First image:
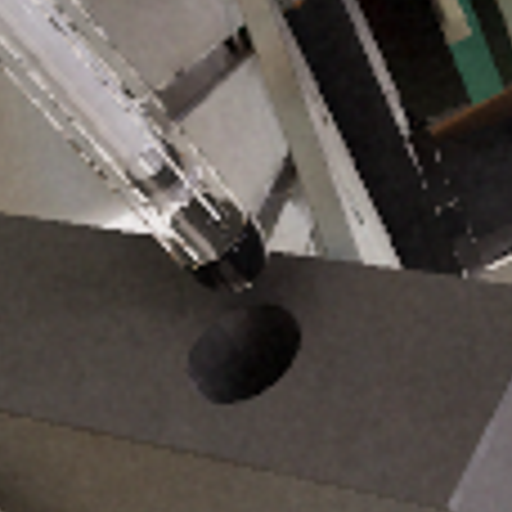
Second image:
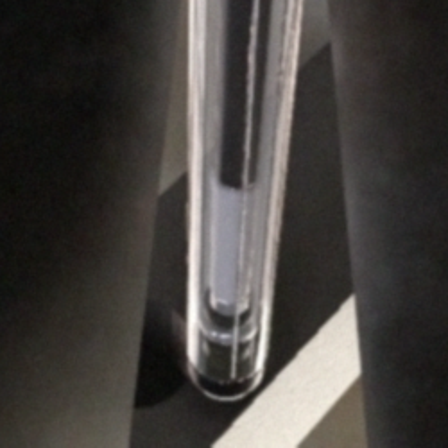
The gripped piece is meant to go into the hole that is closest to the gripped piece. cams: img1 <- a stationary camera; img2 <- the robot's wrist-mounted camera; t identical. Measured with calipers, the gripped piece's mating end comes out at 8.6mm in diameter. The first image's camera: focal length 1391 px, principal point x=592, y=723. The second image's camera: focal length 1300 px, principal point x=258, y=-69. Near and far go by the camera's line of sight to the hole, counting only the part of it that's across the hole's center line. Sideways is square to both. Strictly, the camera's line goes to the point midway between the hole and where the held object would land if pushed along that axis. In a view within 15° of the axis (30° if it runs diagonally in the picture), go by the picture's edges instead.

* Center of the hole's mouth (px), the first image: x=243, y=352
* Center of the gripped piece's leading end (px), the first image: x=238, y=265
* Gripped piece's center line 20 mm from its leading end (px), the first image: x=111, y=117
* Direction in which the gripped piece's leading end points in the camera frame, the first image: [0.35, 0.38, 0.86]
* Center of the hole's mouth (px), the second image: x=136, y=351
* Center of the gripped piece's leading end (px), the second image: x=226, y=368
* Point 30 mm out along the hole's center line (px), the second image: x=132, y=219
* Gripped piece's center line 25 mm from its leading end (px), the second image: x=233, y=240
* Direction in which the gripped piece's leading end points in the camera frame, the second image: [-0.04, 0.72, 0.69]
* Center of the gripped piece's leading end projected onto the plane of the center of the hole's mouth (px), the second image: x=225, y=375
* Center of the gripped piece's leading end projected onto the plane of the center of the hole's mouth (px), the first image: x=246, y=277
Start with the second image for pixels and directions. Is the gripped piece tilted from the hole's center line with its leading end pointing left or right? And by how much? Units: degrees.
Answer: 1° right
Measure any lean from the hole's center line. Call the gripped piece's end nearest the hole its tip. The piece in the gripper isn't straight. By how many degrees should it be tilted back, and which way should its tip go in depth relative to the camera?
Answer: 5°, tip away from the camera
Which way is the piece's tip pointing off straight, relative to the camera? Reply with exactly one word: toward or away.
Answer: toward
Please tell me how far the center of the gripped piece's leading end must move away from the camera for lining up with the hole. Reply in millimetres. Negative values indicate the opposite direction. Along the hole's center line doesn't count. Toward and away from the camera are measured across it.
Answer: 2
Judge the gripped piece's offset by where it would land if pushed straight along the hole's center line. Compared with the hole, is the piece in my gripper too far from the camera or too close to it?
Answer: It's too close to the camera.
